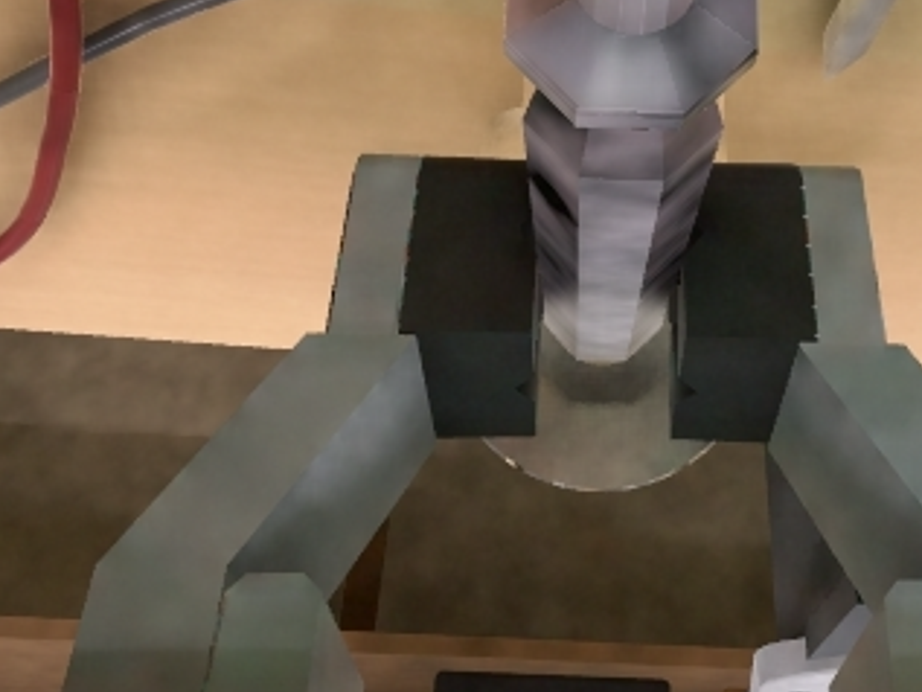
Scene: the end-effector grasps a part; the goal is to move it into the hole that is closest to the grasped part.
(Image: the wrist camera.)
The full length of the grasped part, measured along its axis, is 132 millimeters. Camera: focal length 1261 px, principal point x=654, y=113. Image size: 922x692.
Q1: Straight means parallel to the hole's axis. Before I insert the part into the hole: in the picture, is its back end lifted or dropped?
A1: Lifted
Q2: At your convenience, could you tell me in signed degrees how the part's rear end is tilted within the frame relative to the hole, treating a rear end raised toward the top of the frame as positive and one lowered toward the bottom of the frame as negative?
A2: +6°
